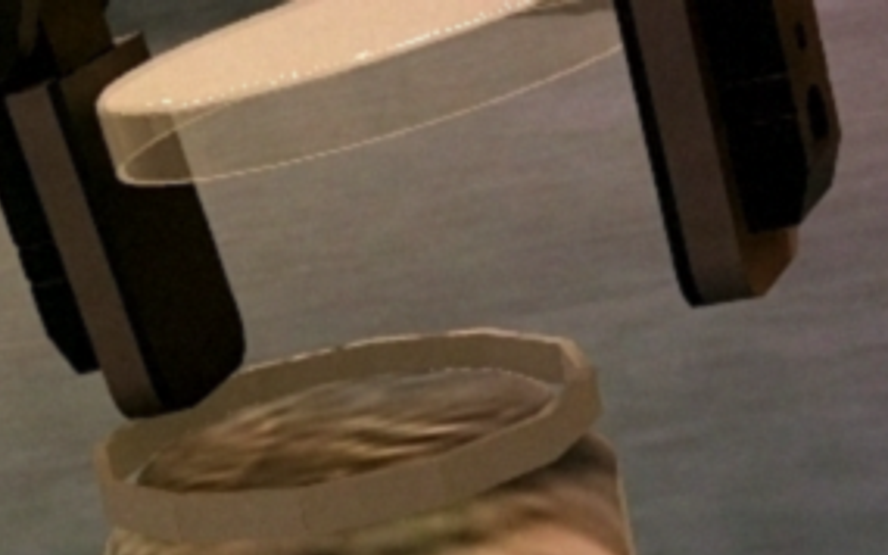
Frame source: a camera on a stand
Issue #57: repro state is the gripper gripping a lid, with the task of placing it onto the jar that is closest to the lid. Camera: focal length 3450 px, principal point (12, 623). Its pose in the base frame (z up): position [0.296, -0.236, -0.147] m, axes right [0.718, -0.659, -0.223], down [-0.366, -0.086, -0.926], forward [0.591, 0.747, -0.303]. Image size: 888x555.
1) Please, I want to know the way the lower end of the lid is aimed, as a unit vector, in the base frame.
[0.04, -0.09, -1.00]

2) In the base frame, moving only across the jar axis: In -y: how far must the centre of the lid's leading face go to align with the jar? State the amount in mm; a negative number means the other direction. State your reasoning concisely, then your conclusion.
Move right ≈ -11.7 mm, along [0.70, -0.71, 0.00]
Move away from the camera ≈ -10.6 mm, along [0.71, 0.70, 0.00]
y: -11.7 × -0.71 + -10.6 × 0.7 = 0.9 mm
Final answer: -0.9

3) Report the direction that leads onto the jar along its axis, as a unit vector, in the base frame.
[0.00, 0.00, -1.00]

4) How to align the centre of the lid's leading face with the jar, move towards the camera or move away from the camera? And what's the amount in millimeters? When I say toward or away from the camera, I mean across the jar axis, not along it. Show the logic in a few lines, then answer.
Lower end at (391, 86), jar at (338, 410)
Gap along the axis ≈ 29.4 mm
Pushed straight on, it lands at (444, 360)
Its miss has a component of 27.0 px away from the camera
Scale that way ≈ 2.54 px/mm
Offset = 27.0 / 2.54 = 10.6 mm
Final answer: 10.6 mm towards

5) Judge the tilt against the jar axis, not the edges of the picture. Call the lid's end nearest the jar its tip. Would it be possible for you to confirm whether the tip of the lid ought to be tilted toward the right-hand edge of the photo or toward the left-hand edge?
It ought to be tilted toward the left-hand edge.

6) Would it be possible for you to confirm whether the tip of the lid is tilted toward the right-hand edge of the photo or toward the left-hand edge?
It is tilted toward the right-hand edge.

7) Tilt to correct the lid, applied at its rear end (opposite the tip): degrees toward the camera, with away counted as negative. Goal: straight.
2°

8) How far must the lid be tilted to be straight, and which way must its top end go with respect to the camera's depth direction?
2 degrees, top end toward the camera
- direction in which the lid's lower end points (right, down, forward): [0.31, 0.92, 0.26]
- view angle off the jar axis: 75 degrees
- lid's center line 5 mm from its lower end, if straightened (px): (381, 38)
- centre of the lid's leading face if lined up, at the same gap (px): (280, 130)
